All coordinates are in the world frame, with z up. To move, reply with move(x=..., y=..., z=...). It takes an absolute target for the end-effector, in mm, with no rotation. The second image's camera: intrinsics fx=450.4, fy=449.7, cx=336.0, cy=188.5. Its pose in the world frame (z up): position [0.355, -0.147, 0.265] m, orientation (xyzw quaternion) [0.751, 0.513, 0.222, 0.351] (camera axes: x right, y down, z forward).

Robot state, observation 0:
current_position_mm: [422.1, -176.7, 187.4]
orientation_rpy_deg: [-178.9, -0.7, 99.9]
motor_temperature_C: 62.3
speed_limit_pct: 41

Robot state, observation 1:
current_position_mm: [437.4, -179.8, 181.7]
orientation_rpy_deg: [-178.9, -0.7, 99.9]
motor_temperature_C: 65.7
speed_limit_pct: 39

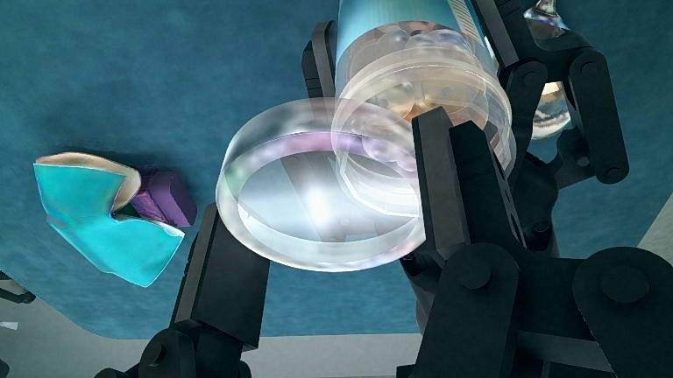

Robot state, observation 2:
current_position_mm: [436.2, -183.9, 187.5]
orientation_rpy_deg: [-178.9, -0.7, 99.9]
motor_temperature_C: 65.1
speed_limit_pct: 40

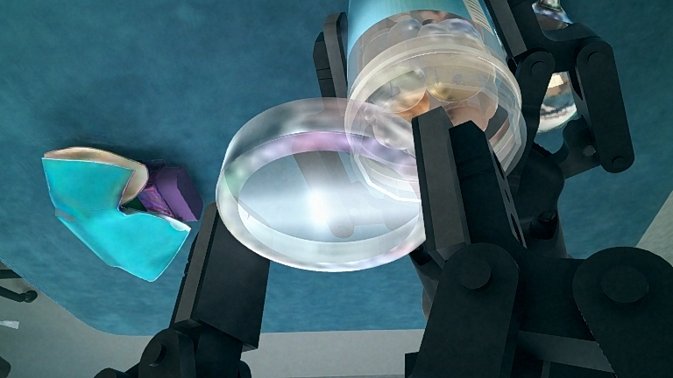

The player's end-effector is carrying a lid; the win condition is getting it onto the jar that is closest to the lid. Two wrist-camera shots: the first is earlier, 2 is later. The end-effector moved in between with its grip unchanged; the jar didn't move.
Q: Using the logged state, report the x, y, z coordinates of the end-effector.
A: [436.2, -183.9, 187.5]
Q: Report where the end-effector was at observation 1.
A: [437.4, -179.8, 181.7]
